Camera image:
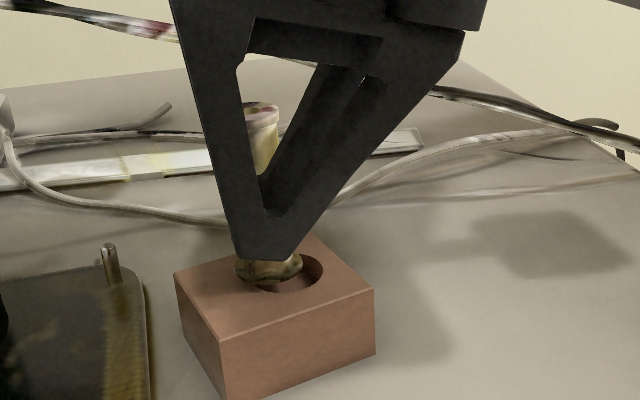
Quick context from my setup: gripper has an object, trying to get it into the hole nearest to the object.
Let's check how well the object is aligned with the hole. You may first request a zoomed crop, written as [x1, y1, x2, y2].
[160, 160, 350, 350]
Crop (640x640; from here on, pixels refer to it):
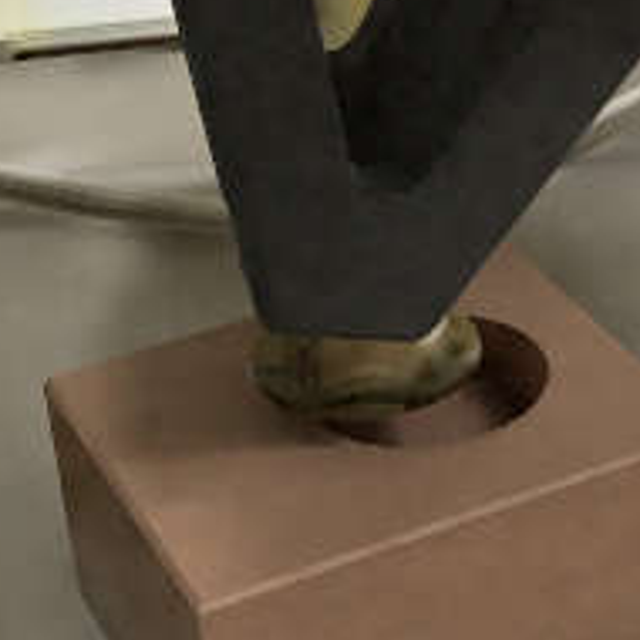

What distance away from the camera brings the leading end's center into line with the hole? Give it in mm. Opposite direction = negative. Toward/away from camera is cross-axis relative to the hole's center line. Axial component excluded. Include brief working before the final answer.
Leading end at (365, 357), hole at (424, 377)
Gap along the axis ≈ 2.7 mm
Pushed straight in, it lands at (368, 383)
Its miss has a component of 0.3 px toward the camera
Scale that way ≈ 5.85 px/mm
Offset = 0.3 / 5.85 = 0.1 mm
=> +0.1

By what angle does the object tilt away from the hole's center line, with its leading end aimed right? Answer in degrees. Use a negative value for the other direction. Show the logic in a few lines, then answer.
Leading end at (365, 357)
10 mm back along its center line: (357, 259)
If it were straight, that would be at (355, 259)
The difference has a component of 2.5 px right
At about 11.52 px/mm, that's 2.5 / 11.52 = 0.2 mm
Its rear end leans asin(0.2 / 10) = 1° that way, so its leading end points left
=> -1

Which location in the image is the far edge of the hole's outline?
(416, 315)

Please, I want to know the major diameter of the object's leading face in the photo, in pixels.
230

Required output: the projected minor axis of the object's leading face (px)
119

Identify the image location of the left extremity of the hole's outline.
(297, 391)

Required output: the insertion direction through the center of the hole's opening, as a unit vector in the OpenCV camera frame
[0.06, 0.90, 0.44]
